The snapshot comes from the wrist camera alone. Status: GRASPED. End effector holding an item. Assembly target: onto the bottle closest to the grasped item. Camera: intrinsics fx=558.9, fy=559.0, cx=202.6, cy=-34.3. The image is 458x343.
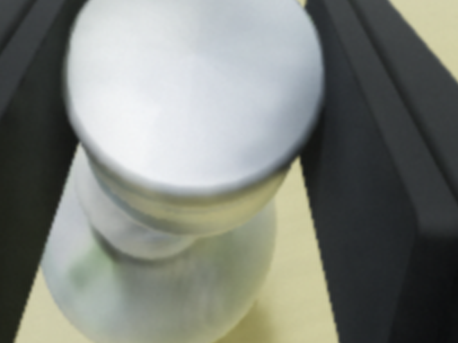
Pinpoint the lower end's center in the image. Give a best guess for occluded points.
[190, 126]

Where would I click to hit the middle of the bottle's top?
[149, 165]

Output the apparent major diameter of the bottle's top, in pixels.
157 px

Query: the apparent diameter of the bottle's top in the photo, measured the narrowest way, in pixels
147 px

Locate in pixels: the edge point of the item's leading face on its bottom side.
[189, 239]

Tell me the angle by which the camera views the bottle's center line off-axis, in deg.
13 degrees

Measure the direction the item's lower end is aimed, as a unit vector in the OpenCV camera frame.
[-0.04, 0.58, 0.82]

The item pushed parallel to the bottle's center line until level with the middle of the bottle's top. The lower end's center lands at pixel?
[187, 169]

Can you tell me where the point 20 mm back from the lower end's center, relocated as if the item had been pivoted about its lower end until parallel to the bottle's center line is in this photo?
[194, 74]

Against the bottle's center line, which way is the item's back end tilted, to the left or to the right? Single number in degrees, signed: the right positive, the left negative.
0

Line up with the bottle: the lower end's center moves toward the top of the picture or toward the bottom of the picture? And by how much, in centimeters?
up, 0.06 cm

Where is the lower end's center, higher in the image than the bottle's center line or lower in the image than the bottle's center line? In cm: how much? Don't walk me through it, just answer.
lower, 0.06 cm

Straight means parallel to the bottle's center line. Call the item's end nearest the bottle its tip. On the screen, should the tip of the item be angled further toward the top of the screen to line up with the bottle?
Yes

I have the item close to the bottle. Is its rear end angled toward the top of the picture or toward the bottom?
Top
